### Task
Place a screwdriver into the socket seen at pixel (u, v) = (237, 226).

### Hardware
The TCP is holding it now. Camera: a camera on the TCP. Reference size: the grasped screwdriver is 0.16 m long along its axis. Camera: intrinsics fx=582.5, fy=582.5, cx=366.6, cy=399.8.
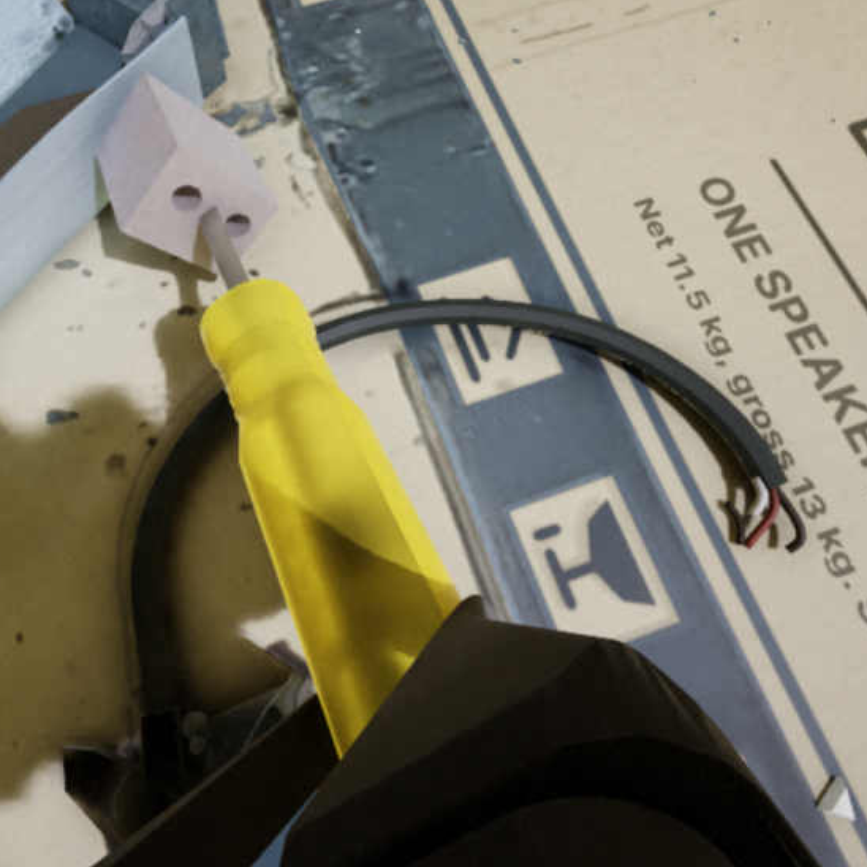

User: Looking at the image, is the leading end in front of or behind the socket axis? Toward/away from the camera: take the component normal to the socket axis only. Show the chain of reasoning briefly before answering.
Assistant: Leading end at (207, 212), socket at (237, 226)
Gap along the axis ≈ 0.3 mm
Pushed straight in, it lands at (206, 211)
Its miss has a component of 25.2 px toward the viewer
Scale that way ≈ 2.92 px/mm
Offset = 25.2 / 2.92 = 8.6 mm
Final answer: In front
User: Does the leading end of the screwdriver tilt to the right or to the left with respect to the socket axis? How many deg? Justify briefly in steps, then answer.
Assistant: Leading end at (207, 212)
50 mm back along its center line: (256, 327)
If it were straight, that would be at (260, 327)
The difference has a component of 3.0 px to the left
At about 4.14 px/mm, that's 3.0 / 4.14 = 0.7 mm
Its tail end leans asin(0.7 / 50) = 1° that way, so its leading end points to the right
Final answer: 1 degree right
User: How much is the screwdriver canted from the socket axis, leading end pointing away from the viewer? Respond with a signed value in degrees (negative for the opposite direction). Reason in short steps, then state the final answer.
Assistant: If it were straight, the screwdriver would be seen about 35° from end-on
It's seen about 34° from end-on
Its tail end leans 35 - 34 = 1° toward the viewer, so its leading end points away from the viewer
Final answer: 1
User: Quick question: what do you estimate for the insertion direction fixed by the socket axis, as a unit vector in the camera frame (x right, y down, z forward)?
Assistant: [-0.41, -0.74, 0.54]
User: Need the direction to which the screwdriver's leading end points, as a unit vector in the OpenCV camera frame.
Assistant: [-0.39, -0.74, 0.55]
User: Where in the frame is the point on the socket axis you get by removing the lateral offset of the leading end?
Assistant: (237, 226)
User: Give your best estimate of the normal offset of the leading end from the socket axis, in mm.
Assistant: 10.7
